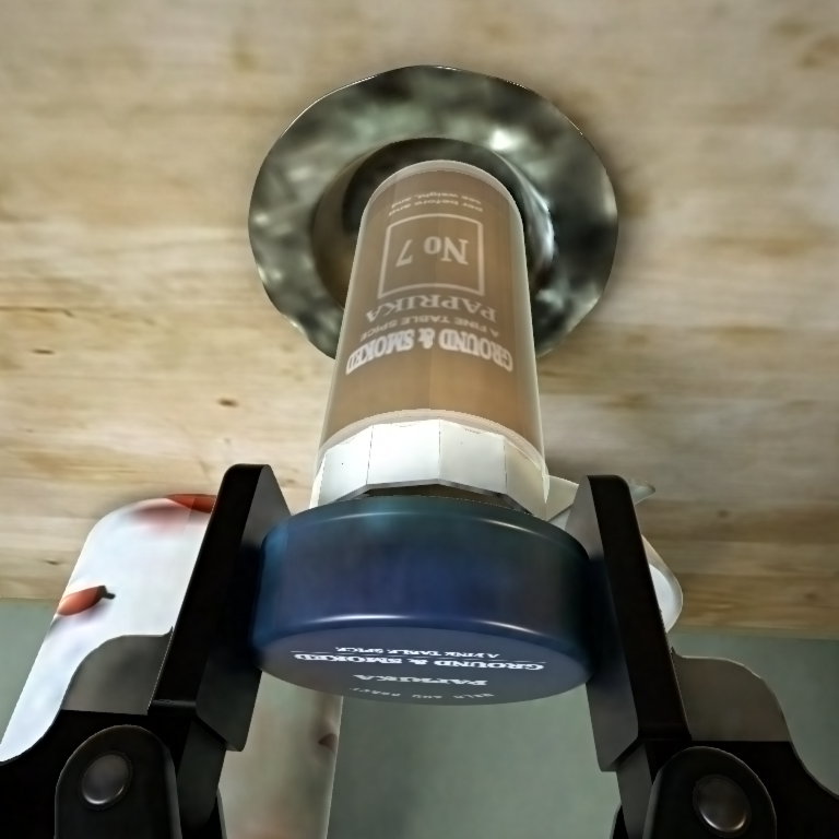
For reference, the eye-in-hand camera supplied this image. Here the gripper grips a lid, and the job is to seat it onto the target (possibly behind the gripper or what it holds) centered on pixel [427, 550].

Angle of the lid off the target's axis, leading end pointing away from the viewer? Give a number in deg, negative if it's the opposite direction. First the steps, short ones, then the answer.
Leading end at (424, 568)
10 mm back along its center line: (421, 631)
If it were straight, that would be at (422, 628)
The difference has a component of 3.4 px away from the viewer
At about 2.7 px/mm, that's 3.4 / 2.7 = 1.3 mm
Its tail end leans asin(1.3 / 10) = 7° that way, so its leading end points toward the viewer
Final answer: -7
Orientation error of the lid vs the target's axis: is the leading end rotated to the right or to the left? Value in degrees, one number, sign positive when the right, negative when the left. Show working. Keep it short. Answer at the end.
Leading end at (424, 568)
10 mm back along its center line: (421, 631)
If it were straight, that would be at (422, 628)
The difference has a component of 0.6 px to the left
At about 6.61 px/mm, that's 0.6 / 6.61 = 0.1 mm
Its tail end leans asin(0.1 / 10) = 1° that way, so its leading end points to the right
Final answer: 1
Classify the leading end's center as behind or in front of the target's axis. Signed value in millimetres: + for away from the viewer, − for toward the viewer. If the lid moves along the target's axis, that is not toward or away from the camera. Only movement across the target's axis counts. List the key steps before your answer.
Leading end at (424, 568), target at (427, 550)
Gap along the axis ≈ 10.4 mm
Pushed straight on, it lands at (426, 513)
Its miss has a component of 37.2 px toward the viewer
Scale that way ≈ 2.93 px/mm
Offset = 37.2 / 2.93 = 12.7 mm
Final answer: -12.7
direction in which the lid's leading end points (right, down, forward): [0.05, -0.83, 0.55]
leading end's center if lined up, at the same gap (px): (425, 603)
